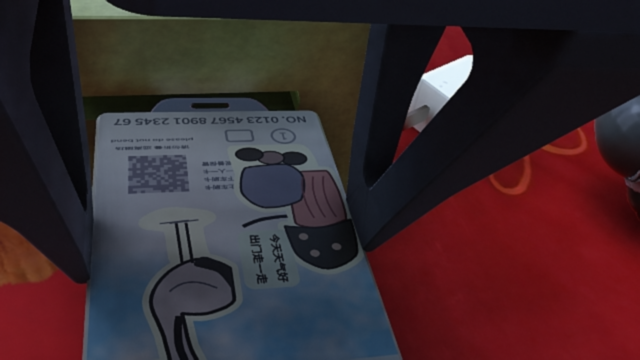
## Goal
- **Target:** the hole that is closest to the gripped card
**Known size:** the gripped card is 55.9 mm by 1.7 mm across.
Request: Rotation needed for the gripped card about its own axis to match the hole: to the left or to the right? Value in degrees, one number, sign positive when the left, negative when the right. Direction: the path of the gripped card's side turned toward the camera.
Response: 1

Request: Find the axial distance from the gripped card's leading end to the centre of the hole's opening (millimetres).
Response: 1

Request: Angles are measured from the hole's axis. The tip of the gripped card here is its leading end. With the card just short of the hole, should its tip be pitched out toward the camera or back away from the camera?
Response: Out toward the camera

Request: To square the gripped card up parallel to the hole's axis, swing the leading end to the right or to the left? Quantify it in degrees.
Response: 1 degree left

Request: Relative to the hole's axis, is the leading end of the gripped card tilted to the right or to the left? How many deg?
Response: 1 degree right

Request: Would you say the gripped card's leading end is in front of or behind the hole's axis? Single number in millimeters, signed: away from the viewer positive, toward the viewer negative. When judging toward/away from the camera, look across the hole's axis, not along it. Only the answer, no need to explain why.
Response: -2

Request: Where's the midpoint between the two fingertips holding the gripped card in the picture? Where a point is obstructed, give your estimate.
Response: x=229, y=242

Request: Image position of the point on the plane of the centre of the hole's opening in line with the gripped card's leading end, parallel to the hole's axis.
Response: x=208, y=96

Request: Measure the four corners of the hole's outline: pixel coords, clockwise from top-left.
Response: x=60, y=97, x=301, y=91, x=298, y=112, x=64, y=120

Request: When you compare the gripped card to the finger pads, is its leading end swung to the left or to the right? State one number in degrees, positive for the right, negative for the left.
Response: 0

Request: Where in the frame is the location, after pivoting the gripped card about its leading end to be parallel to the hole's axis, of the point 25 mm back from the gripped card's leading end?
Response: x=219, y=164

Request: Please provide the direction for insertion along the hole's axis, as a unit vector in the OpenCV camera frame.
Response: [-0.21, -0.71, 0.67]

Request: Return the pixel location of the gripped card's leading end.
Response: x=208, y=98

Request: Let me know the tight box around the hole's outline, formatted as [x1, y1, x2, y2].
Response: [60, 91, 301, 120]

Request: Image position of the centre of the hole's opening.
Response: x=186, y=105
